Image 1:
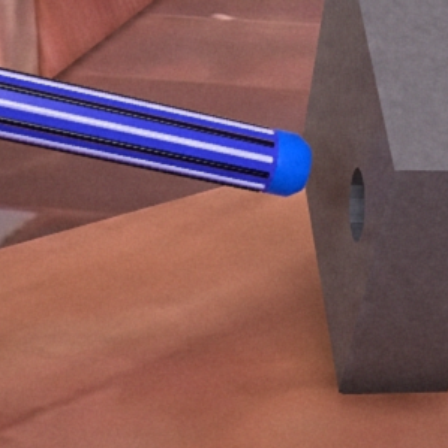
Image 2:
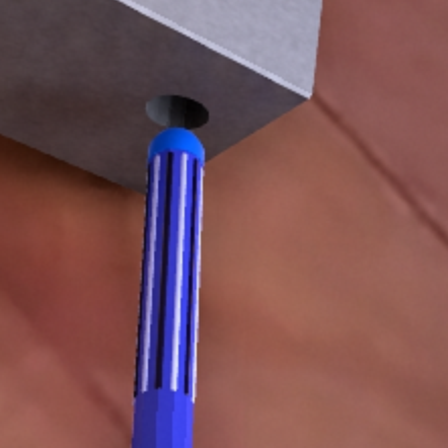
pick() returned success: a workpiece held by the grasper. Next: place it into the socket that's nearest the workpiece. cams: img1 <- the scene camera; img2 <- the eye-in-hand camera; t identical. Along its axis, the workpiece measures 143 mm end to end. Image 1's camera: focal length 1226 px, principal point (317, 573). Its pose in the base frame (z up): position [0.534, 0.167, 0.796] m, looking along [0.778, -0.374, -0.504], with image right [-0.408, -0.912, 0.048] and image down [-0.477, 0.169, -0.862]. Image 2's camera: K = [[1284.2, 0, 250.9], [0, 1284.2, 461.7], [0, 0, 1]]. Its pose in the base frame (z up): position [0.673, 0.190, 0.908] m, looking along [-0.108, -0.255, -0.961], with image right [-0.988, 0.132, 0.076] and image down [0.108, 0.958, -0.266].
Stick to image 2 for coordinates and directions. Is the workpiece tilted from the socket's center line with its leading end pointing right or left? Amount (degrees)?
Left, 3.9 deg
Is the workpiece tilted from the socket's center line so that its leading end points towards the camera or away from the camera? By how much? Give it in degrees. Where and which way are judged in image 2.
Away, 11.9 deg
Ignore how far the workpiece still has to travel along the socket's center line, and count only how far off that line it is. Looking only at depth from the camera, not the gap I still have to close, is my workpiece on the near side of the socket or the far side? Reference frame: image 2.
It's on the near side.
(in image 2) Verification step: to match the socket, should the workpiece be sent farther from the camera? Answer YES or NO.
YES
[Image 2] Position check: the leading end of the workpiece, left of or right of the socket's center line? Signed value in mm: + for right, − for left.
0.4
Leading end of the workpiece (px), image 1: (303, 168)
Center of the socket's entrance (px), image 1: (356, 205)
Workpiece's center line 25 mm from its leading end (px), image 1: (75, 119)
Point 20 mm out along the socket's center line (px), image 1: (179, 204)
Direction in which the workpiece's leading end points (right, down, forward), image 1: [0.94, 0.09, 0.34]
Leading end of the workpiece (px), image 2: (176, 141)
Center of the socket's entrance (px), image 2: (177, 112)
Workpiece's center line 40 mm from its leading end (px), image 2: (162, 428)
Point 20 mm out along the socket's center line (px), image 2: (157, 256)
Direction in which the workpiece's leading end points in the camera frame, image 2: [0.01, -0.89, 0.46]
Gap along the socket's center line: 6.4 mm
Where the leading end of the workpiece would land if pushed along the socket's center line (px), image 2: (182, 95)
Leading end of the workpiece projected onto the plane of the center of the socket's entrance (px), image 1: (360, 168)
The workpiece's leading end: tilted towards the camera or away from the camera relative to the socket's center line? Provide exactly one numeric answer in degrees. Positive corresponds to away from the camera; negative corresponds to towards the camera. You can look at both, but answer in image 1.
7.1
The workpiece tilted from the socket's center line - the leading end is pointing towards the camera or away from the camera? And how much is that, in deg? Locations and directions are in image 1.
Away, 7.1 deg
